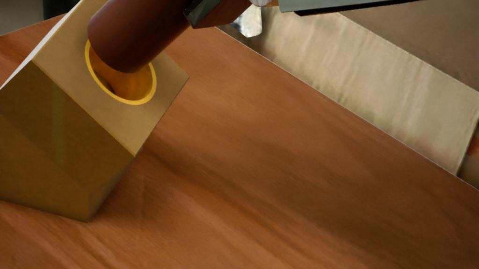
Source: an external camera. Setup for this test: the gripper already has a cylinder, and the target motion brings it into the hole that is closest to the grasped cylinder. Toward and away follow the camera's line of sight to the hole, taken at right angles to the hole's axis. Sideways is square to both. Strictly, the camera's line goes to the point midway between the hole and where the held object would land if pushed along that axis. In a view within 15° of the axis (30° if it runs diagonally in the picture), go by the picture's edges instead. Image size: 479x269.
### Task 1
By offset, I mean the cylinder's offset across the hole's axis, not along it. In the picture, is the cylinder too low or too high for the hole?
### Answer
It's too high in the picture.
